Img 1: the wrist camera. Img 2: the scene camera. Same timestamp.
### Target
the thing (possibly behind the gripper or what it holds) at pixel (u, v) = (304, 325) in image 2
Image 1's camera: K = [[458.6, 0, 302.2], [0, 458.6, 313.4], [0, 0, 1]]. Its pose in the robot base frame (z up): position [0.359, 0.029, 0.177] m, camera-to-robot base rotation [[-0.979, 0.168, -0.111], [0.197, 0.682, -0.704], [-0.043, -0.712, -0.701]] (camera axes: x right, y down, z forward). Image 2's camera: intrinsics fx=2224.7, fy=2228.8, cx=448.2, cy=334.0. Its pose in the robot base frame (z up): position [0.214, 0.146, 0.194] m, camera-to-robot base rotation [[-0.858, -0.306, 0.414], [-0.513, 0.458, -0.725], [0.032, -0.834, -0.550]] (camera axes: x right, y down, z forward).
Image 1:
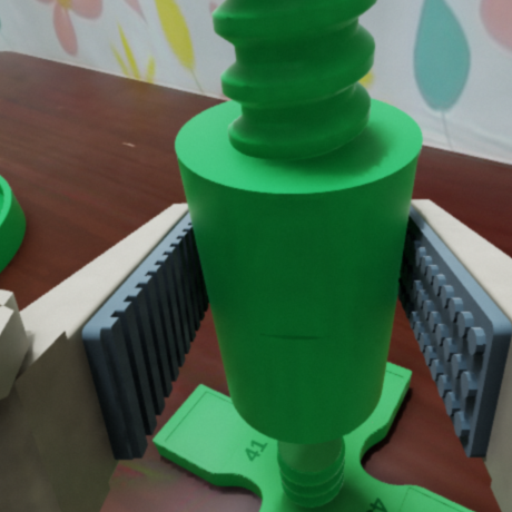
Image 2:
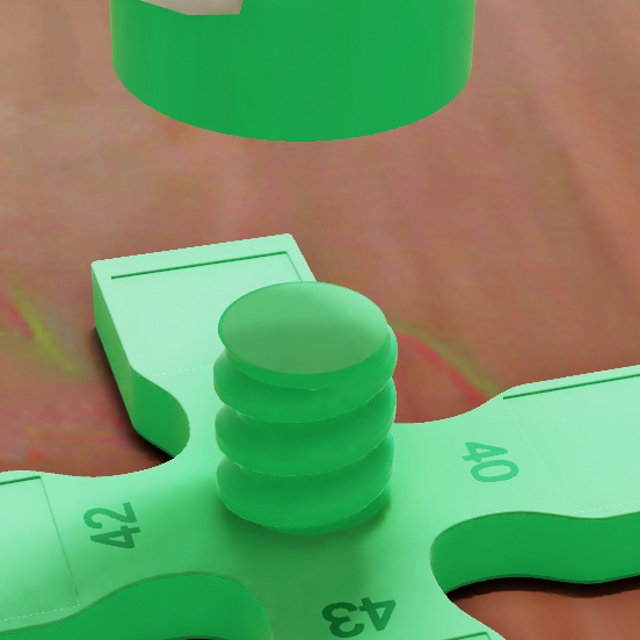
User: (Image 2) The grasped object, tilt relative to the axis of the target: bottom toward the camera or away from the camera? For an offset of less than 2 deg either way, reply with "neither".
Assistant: neither
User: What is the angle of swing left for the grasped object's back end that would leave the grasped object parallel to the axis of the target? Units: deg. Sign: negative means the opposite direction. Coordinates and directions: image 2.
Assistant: 1
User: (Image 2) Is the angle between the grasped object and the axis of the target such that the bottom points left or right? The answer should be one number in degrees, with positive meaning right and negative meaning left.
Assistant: -1
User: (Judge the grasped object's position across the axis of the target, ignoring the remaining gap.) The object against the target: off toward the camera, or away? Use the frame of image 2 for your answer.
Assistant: toward the camera
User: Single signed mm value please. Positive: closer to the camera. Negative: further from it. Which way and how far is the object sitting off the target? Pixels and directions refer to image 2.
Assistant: 1.5
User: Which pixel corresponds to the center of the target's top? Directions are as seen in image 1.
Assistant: [309, 442]
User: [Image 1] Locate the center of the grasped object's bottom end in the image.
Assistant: [305, 375]
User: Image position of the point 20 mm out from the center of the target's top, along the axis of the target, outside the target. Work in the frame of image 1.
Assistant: [307, 408]
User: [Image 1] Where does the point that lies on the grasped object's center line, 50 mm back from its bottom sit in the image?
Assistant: [300, 217]
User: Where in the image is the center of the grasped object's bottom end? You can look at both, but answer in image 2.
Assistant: [292, 54]
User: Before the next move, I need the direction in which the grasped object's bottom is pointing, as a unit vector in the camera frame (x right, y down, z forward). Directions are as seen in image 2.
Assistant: [-0.05, 0.83, 0.55]
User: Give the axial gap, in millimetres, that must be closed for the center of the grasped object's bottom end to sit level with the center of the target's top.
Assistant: 38.9 mm
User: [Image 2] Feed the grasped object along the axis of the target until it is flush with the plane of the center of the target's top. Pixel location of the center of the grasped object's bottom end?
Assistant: [294, 331]
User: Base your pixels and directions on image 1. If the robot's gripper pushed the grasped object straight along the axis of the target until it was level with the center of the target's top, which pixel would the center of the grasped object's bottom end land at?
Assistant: [310, 447]
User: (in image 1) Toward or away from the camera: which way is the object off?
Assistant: Toward the camera
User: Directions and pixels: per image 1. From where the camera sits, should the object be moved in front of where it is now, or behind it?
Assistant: behind
